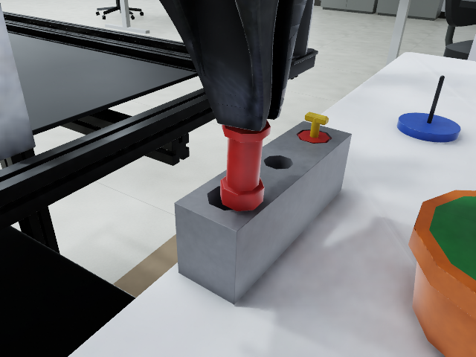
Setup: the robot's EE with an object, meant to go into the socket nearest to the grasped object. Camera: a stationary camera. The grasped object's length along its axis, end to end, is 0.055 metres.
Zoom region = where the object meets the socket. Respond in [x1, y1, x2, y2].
[160, 60, 320, 220]
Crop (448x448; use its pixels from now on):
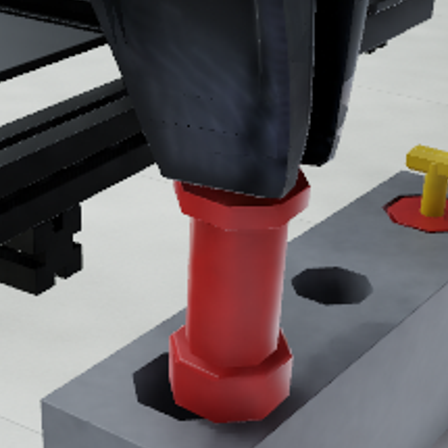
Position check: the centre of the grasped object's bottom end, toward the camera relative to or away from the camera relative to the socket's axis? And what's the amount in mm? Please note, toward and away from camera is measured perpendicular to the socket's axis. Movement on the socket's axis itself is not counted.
3.7 mm toward
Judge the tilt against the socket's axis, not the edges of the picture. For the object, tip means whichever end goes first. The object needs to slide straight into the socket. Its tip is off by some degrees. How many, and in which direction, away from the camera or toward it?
5 degrees, away from the camera.
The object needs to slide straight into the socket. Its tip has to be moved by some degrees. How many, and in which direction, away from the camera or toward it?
5 degrees, toward the camera.
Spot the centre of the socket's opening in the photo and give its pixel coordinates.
(197, 383)
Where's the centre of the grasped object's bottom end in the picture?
(227, 389)
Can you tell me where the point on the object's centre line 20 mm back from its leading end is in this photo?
(234, 289)
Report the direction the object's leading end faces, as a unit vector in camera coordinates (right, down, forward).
[-0.05, 0.82, 0.57]
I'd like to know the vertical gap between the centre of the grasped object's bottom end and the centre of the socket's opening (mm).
1.3
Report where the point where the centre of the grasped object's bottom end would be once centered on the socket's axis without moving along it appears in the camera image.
(197, 376)
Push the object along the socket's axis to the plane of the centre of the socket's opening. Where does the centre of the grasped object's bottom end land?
(227, 396)
